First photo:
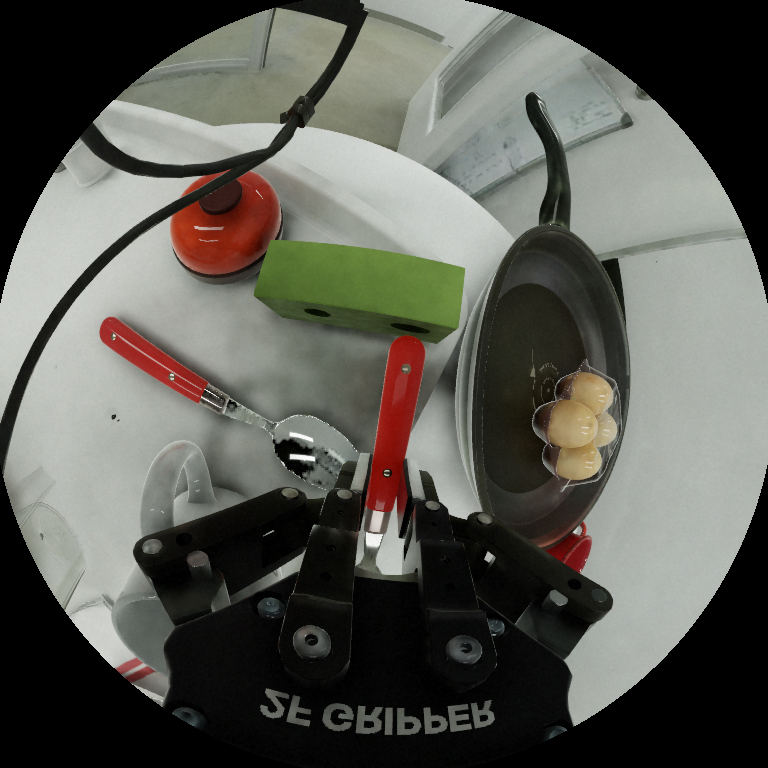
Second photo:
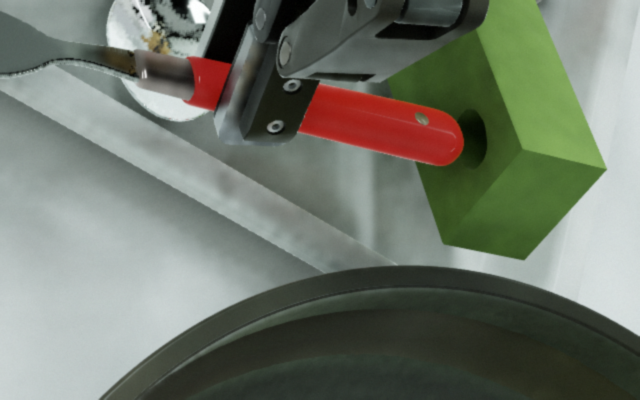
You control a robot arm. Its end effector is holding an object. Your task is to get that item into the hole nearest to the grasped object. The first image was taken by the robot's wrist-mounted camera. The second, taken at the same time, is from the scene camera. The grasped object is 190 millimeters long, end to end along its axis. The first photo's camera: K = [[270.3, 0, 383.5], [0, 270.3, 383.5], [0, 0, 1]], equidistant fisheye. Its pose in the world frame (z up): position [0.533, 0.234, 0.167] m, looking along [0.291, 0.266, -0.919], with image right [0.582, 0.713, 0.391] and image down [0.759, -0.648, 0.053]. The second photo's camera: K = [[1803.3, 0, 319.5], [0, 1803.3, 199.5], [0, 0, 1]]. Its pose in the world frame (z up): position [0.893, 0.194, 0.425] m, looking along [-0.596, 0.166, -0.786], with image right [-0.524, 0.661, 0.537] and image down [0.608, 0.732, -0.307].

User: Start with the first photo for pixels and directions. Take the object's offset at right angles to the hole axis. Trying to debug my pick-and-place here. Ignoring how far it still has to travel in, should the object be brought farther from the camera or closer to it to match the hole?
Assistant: Closer
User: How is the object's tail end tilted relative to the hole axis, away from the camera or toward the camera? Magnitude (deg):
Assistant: 0°
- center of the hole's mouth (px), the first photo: (410, 328)
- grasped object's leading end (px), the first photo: (410, 336)
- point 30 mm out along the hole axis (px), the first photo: (399, 390)
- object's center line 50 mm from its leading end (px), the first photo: (392, 438)
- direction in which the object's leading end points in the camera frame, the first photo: [0.17, -0.98, 0.02]
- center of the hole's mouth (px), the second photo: (470, 139)
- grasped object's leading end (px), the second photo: (458, 142)
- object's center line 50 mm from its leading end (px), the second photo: (308, 107)
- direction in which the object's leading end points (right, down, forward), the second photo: [0.84, 0.17, 0.51]
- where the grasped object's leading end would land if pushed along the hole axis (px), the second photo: (468, 144)
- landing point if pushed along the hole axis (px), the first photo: (411, 329)
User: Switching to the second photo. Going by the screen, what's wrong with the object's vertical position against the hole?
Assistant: It's low
